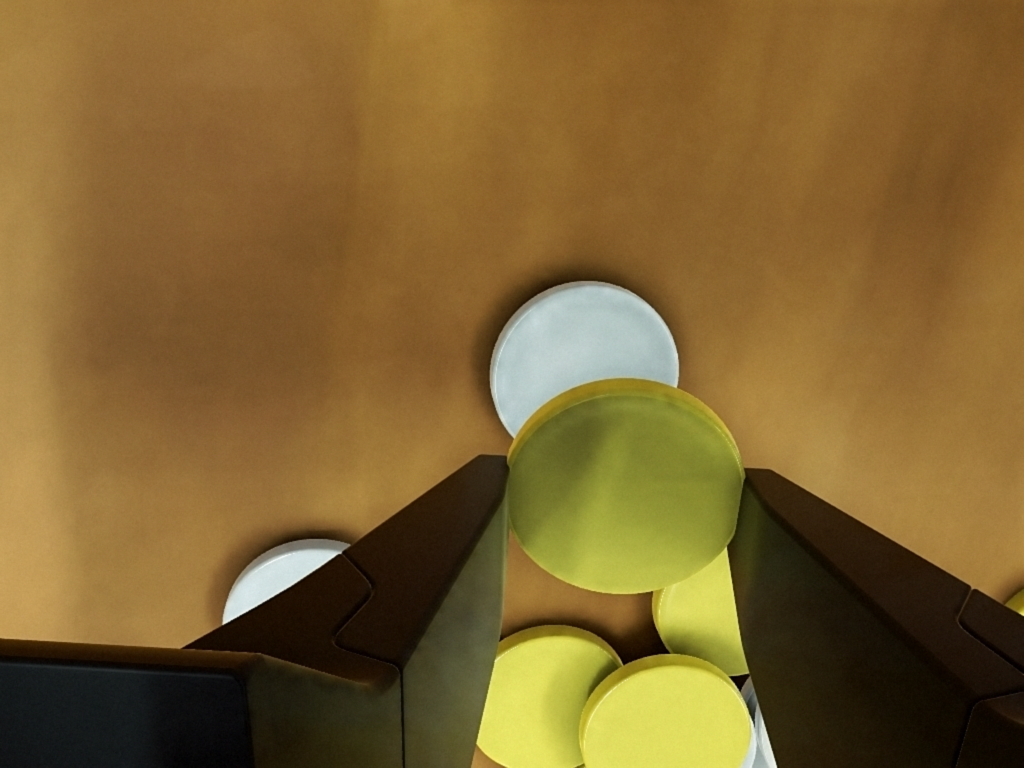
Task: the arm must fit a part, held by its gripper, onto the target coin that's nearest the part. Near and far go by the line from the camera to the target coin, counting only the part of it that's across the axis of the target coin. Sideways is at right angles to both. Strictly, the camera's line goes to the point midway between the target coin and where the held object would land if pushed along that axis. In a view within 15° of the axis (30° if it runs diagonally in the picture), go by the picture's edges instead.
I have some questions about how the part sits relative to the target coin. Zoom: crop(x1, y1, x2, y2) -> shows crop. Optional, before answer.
crop(370, 190, 840, 660)
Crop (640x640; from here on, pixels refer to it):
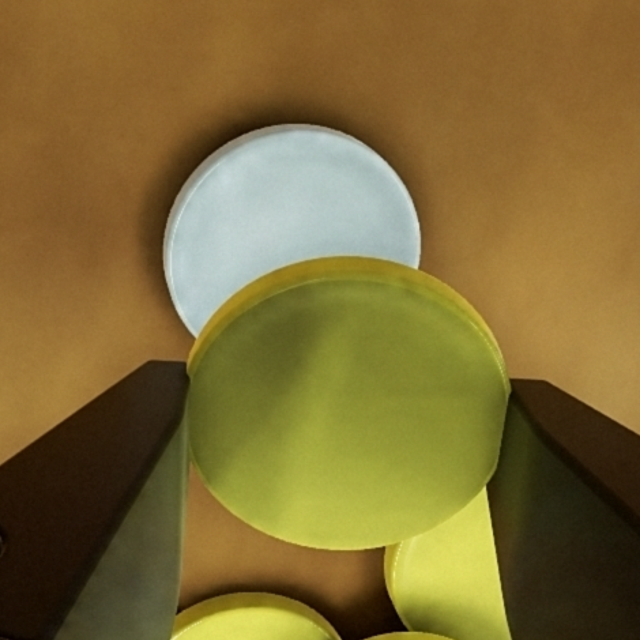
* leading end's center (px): (342, 398)
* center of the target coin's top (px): (295, 258)
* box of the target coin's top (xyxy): [164, 130, 422, 377]
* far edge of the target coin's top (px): (354, 359)
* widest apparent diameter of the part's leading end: 323 px
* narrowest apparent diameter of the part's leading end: 272 px
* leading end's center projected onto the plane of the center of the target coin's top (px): (282, 290)
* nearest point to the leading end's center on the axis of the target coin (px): (358, 359)
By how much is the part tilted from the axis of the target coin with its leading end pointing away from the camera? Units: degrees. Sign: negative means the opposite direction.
-1
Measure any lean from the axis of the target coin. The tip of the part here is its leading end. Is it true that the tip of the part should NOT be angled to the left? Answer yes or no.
no
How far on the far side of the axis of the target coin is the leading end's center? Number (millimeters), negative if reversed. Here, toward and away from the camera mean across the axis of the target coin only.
3
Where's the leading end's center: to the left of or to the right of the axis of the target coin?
left
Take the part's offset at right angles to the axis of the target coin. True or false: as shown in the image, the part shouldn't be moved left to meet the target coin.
True
